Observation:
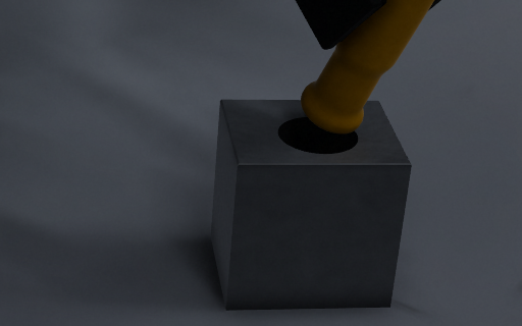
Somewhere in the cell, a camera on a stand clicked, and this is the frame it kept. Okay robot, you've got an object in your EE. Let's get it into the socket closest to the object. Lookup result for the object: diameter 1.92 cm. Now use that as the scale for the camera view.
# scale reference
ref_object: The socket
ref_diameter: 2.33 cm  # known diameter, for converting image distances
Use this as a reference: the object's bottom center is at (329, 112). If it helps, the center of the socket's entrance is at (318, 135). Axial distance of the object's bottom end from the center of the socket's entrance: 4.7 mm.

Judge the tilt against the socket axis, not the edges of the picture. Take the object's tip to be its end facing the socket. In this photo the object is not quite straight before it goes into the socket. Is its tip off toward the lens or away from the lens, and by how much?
Away from the lens, 14°
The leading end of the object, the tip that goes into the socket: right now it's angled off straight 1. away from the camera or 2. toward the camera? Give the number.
1
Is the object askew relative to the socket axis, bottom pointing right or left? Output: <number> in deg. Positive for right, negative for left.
-19
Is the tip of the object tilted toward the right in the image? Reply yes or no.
no
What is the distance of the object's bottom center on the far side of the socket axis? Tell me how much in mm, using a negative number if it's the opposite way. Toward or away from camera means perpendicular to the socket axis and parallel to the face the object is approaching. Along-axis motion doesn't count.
6.2
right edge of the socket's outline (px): (358, 139)
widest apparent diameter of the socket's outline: 81 px
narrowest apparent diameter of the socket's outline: 36 px
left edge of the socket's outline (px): (277, 130)
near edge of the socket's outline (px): (315, 153)
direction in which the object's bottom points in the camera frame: [-0.37, 0.66, 0.65]
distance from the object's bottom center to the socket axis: 6.7 mm
